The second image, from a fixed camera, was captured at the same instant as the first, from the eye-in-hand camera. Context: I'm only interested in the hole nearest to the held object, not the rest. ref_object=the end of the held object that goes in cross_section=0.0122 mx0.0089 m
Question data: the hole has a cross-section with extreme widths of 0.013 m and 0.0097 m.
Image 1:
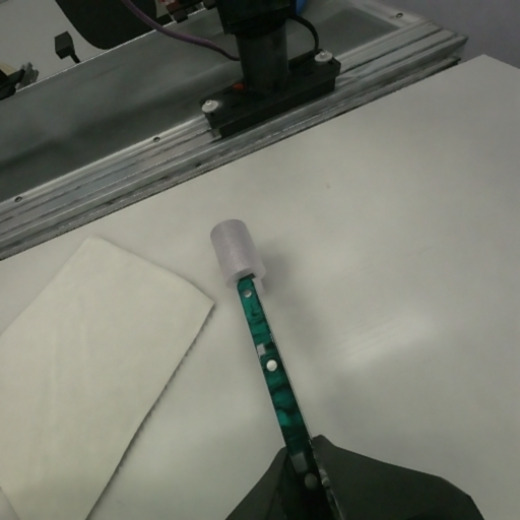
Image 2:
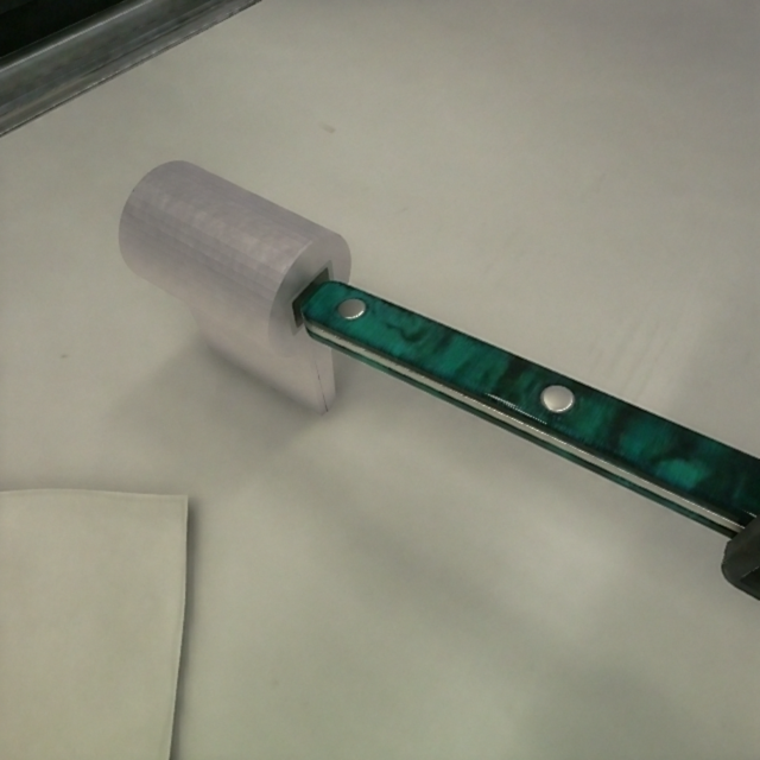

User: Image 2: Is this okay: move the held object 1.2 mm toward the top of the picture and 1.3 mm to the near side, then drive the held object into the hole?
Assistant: No. That move goes the wrong way. Tilt the held object's rear end 3.2 degrees toward the bottom of the picture and 5.5 degrees to the far side, pivoting on its leading end. Move the held object 1.2 mm toward the top of the picture and 1.3 mm to the far side. Then guide it straight in.

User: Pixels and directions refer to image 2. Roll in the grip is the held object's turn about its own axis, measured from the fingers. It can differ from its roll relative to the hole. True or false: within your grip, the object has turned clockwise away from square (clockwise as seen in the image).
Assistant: False

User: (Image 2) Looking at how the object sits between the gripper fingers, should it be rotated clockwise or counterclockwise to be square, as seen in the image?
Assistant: Clockwise
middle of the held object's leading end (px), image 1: [244, 281]
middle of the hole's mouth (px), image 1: [246, 278]
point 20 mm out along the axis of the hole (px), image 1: [256, 304]
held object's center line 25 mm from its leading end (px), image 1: [255, 312]
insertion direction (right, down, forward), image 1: [-0.36, -0.81, 0.47]
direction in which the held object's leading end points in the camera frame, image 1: [-0.32, -0.76, 0.56]
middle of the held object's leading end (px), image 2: [311, 303]
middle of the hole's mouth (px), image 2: [312, 297]
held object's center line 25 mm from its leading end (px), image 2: [405, 346]
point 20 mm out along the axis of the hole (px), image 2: [386, 337]
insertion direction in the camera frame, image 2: [-0.83, -0.46, 0.32]
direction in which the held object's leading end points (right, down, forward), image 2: [-0.82, -0.40, 0.41]
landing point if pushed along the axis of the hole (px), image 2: [307, 301]
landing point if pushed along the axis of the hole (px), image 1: [244, 279]

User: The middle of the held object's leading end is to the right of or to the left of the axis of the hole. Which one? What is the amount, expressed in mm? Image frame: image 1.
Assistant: 1.8 mm left

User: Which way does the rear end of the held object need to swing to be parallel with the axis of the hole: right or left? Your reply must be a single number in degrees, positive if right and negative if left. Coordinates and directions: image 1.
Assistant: 1.3
